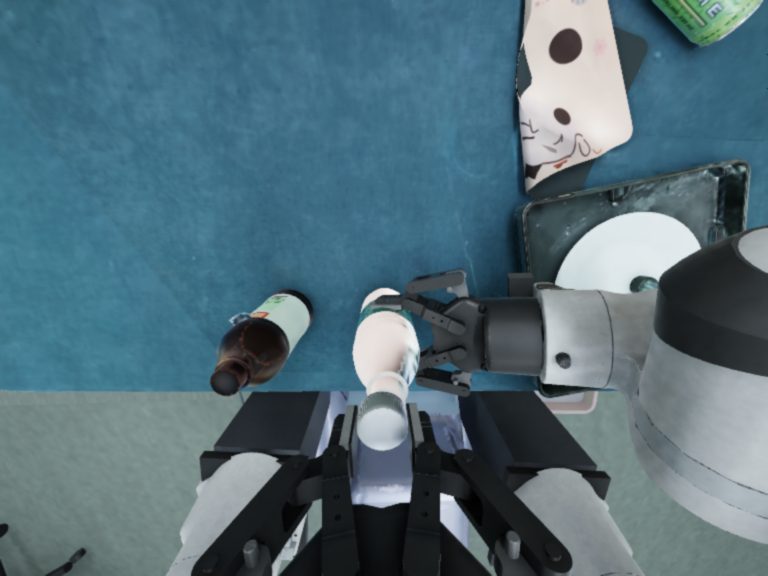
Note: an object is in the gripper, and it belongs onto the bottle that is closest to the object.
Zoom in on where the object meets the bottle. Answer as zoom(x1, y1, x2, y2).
zoom(320, 350, 420, 450)
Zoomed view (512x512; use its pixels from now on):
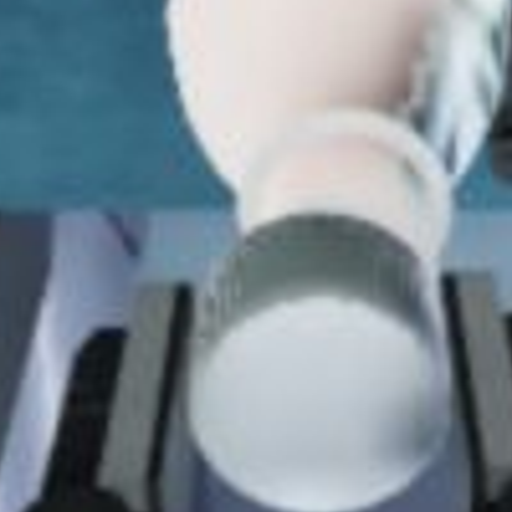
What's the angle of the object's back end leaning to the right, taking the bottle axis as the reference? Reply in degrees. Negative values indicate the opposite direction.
0
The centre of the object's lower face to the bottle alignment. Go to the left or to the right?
right
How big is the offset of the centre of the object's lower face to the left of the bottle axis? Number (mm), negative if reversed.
4
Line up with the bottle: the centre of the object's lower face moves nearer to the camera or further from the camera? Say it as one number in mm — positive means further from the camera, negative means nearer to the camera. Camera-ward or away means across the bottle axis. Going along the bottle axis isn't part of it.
0
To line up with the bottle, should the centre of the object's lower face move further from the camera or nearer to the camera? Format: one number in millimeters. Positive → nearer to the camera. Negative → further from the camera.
0
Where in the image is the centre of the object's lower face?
x=319, y=319
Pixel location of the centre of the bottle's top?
x=346, y=272
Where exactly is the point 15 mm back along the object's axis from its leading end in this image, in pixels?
x=319, y=395
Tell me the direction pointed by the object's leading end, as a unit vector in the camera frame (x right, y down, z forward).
[-0.01, -0.23, 0.97]
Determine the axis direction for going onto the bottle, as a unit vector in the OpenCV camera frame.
[-0.01, -0.24, 0.97]
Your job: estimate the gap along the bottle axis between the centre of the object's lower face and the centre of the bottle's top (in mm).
11 mm
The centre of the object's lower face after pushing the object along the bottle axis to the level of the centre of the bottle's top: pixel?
x=319, y=270
